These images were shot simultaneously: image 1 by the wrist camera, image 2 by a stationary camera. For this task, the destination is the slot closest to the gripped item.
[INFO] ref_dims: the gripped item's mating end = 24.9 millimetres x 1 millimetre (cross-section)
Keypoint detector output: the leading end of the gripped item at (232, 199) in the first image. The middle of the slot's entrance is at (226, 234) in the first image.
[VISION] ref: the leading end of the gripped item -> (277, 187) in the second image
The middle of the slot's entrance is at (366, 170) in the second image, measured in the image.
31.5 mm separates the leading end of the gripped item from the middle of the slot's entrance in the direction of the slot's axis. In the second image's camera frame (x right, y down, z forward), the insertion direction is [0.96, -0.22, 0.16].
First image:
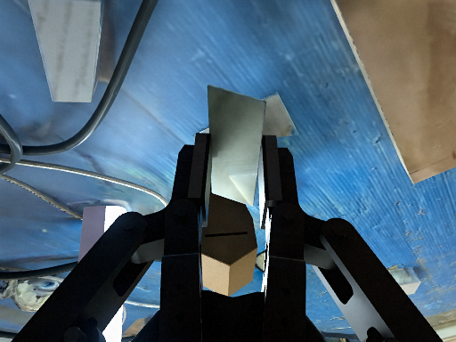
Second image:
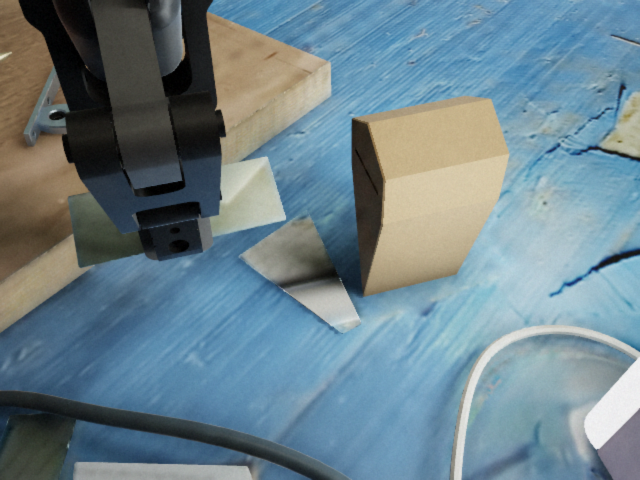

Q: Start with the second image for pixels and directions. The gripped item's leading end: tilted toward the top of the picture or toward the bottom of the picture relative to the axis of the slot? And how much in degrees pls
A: 0 deg
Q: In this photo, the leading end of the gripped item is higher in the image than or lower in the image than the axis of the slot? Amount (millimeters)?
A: Higher, 0.4 mm
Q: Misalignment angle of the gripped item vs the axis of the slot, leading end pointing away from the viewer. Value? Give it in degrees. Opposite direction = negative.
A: 0
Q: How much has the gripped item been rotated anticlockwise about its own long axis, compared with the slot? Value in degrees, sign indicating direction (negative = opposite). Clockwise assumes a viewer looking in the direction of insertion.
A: -29
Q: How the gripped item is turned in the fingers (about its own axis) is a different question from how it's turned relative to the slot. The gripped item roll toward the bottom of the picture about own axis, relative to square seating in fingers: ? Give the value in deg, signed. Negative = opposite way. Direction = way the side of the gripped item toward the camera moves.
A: +22
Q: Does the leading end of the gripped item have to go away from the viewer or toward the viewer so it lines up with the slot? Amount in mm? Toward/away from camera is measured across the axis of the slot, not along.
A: Toward, 3.6 mm
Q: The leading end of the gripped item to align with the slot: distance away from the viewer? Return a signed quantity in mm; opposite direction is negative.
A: -3.6
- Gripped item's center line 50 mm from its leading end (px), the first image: (234, 130)
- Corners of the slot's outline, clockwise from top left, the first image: (204, 234), (247, 231), (247, 234), (204, 237)
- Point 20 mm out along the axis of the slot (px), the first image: (226, 215)
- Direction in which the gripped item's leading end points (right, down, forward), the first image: [-0.01, 0.66, 0.75]
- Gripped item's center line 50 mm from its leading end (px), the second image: (134, 218)
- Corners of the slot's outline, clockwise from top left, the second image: (355, 146), (378, 192), (377, 195), (355, 150)
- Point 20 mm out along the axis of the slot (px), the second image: (311, 181)
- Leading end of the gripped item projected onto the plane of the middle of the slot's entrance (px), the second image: (363, 169)
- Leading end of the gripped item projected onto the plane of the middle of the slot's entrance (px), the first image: (230, 231)
